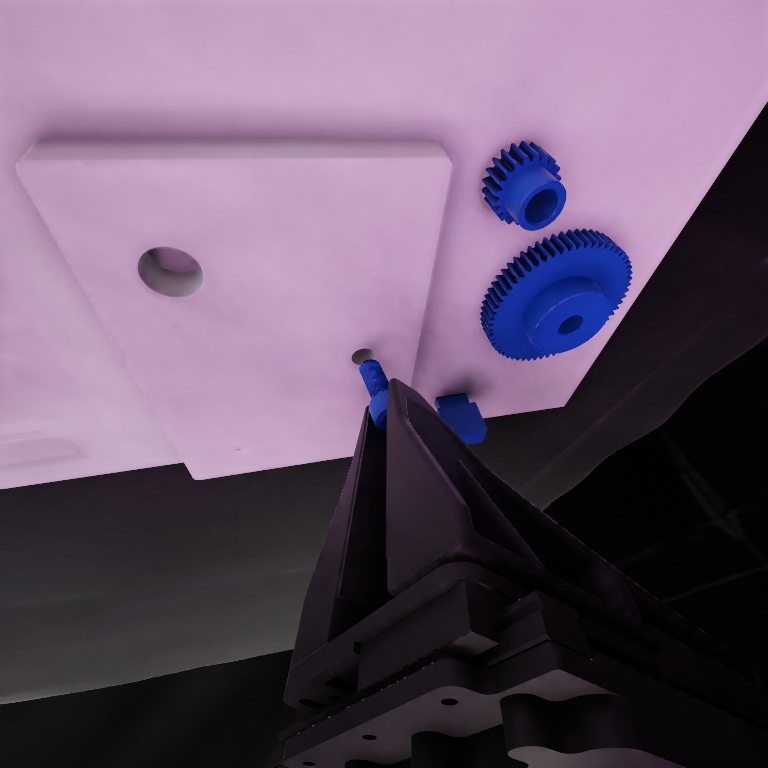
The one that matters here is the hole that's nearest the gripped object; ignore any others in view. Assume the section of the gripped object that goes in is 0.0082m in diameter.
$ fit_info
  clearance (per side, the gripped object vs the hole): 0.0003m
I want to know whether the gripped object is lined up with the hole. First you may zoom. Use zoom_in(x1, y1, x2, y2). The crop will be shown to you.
zoom_in(320, 320, 430, 430)
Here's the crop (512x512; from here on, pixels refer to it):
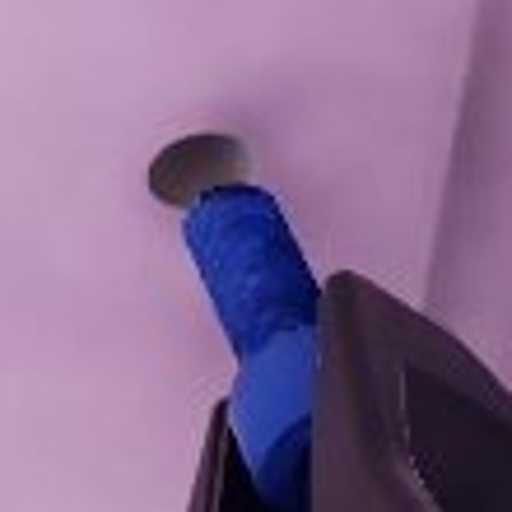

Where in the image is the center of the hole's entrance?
[201, 173]

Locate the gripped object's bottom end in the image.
[229, 217]

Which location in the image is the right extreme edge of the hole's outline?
[253, 159]

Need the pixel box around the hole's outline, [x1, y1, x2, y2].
[149, 135, 253, 210]

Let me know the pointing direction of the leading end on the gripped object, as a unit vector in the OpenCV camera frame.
[-0.32, -0.65, 0.69]

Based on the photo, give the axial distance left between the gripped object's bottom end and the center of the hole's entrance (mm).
7.3 mm

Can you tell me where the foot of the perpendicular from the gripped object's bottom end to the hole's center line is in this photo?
[218, 234]

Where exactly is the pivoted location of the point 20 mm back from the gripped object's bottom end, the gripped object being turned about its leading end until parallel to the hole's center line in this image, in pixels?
[280, 406]

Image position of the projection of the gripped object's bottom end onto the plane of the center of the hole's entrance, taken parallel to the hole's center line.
[212, 156]

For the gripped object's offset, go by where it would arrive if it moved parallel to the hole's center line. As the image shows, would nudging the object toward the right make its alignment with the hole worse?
Yes

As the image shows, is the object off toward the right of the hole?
Yes

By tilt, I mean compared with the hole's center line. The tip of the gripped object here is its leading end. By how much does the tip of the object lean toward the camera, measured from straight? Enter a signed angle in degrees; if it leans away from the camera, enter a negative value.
-5°

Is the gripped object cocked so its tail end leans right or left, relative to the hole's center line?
Right

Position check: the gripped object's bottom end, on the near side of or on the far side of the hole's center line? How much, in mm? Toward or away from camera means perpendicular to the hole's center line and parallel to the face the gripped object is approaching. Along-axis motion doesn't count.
Near side, 1.7 mm
